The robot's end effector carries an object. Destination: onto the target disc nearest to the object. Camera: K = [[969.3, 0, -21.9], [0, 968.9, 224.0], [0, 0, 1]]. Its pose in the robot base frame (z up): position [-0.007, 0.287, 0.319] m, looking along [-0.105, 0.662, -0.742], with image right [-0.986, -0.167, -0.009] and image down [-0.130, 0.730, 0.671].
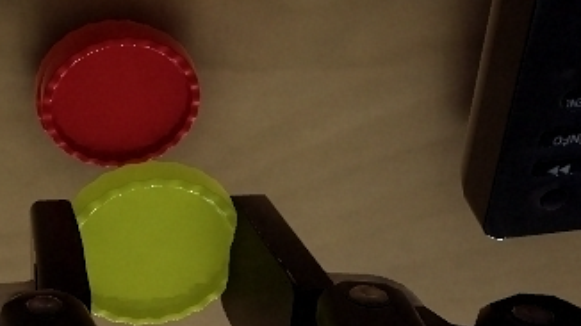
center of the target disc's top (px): [121, 106]
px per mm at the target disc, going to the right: 5.0
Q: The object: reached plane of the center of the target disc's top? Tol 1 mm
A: no
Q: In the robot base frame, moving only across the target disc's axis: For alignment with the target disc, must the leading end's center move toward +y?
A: no
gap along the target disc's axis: 34.6 mm
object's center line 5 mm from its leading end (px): [150, 253]
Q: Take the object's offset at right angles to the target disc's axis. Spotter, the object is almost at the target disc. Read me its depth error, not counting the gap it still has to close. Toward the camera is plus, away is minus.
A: -3.6 mm
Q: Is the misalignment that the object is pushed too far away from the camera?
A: Yes
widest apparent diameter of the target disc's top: 161 px
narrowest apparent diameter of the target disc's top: 129 px
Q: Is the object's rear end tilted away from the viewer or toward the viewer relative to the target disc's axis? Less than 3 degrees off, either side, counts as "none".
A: toward
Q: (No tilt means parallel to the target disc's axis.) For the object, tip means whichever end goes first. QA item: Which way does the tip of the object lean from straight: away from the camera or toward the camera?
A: The tip leans 6° away from the camera.
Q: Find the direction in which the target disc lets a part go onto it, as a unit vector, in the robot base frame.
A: [0.00, 0.00, -1.00]
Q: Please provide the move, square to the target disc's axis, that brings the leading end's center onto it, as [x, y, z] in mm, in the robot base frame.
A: [2.0, -3.1, 0.0]
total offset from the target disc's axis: 3.7 mm
